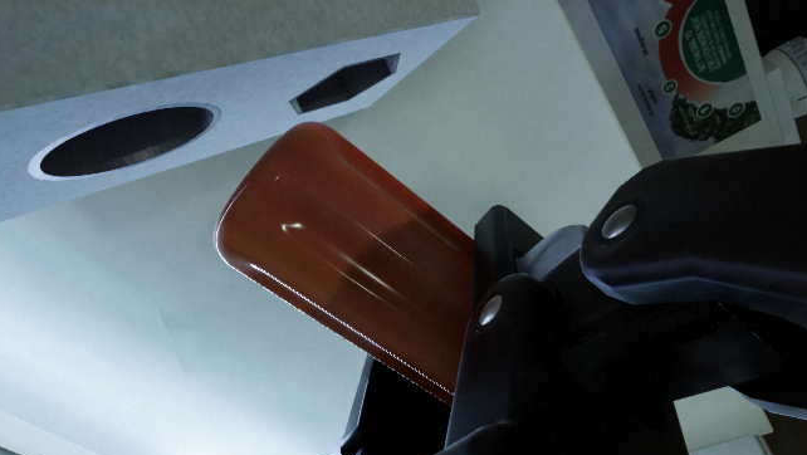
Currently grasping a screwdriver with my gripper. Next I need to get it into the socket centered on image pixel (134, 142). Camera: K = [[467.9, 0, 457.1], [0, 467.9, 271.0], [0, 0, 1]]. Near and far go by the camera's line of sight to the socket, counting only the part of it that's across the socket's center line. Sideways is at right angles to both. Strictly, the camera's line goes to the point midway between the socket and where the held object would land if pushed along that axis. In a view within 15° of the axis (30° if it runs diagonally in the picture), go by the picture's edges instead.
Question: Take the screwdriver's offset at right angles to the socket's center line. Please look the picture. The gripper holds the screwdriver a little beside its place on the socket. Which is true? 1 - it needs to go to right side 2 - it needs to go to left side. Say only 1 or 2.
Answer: 2

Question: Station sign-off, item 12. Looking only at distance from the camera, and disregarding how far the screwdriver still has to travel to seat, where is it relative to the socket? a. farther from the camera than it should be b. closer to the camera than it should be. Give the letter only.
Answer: b

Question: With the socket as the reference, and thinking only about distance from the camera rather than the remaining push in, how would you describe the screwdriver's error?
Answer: Closer to the camera than the target

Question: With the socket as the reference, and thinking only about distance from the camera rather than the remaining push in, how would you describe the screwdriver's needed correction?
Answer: Further from the camera

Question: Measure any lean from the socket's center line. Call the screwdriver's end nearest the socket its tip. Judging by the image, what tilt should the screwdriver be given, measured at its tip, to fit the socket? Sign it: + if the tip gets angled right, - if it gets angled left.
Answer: 27°

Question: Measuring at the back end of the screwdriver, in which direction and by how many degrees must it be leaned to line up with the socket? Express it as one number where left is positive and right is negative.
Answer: +27°
